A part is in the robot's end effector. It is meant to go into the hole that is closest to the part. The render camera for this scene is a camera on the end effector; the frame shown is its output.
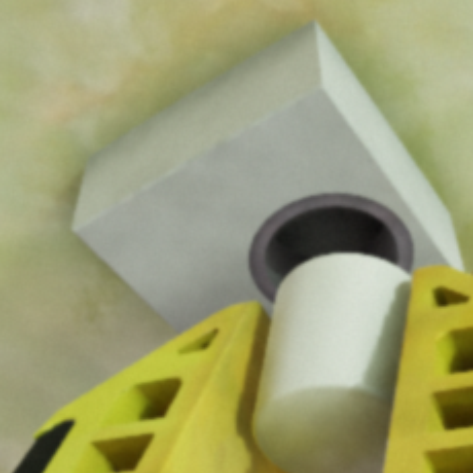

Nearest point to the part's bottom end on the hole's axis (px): (342,374)
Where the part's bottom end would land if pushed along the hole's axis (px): (338,197)
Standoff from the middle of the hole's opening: 30 mm
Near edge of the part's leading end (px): (345,253)
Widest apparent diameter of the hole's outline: 134 px
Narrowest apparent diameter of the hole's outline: 102 px
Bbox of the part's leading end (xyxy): [275, 253, 427, 362]
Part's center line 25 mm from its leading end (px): (337,436)

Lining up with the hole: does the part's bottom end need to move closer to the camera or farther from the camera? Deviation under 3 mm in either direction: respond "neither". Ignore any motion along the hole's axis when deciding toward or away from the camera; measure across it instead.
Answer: Farther

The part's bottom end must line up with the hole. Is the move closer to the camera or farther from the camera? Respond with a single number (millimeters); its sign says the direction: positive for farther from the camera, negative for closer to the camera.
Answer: 14
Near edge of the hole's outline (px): (325,206)

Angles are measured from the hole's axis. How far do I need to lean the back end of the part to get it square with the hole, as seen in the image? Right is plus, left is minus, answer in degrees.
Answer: 9°
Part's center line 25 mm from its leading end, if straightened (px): (364,435)
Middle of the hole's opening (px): (331,259)
